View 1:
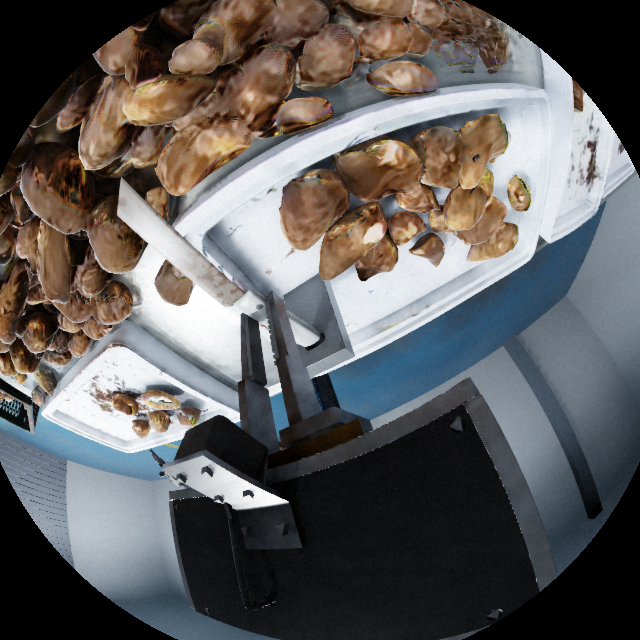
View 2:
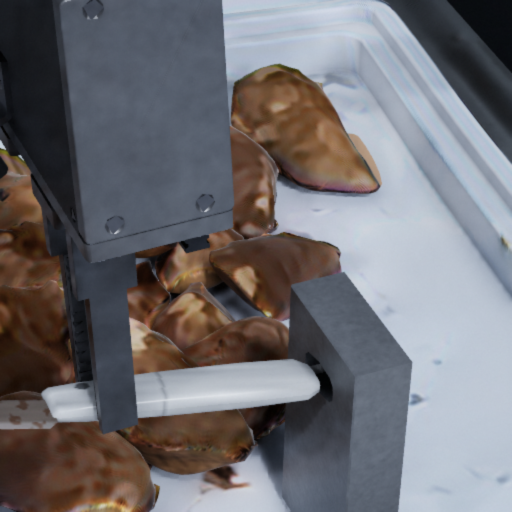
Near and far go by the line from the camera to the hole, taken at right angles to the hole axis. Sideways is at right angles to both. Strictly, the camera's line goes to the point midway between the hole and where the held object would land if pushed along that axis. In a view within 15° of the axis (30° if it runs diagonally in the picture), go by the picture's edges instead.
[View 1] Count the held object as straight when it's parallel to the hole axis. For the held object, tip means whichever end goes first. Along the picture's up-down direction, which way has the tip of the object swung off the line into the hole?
Upward
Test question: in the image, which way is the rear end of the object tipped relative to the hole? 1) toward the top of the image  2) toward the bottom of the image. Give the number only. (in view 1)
2
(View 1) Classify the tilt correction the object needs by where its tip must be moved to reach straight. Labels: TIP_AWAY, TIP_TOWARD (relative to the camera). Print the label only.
TIP_TOWARD
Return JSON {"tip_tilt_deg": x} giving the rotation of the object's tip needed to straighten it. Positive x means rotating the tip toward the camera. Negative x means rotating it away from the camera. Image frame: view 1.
{"tip_tilt_deg": 8.6}
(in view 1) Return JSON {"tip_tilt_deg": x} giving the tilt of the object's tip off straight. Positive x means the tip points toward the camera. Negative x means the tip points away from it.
{"tip_tilt_deg": -8.6}
